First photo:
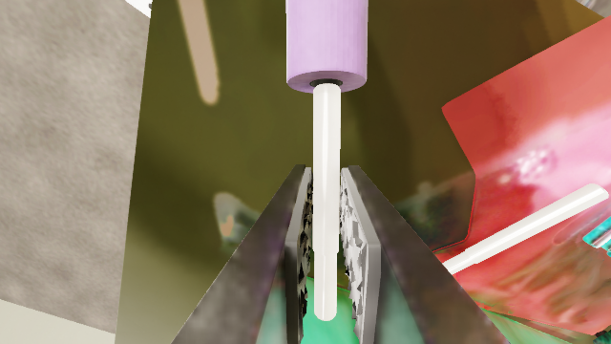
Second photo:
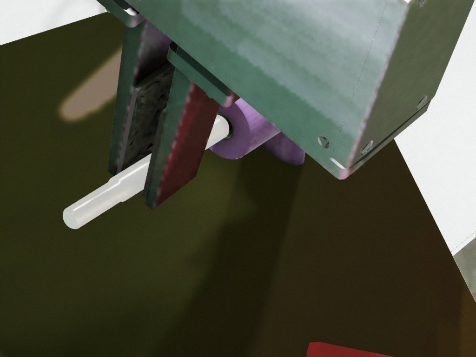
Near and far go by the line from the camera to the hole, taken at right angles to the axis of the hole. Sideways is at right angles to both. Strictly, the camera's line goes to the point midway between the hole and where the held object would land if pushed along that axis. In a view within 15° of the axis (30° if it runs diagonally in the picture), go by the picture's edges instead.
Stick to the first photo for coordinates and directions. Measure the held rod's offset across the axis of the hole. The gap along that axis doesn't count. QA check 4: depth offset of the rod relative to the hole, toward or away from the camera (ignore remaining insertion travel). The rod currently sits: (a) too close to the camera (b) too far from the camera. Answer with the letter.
a
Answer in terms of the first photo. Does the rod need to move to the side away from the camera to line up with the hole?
Yes
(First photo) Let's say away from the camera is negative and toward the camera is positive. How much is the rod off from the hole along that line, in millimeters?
+1.7 mm
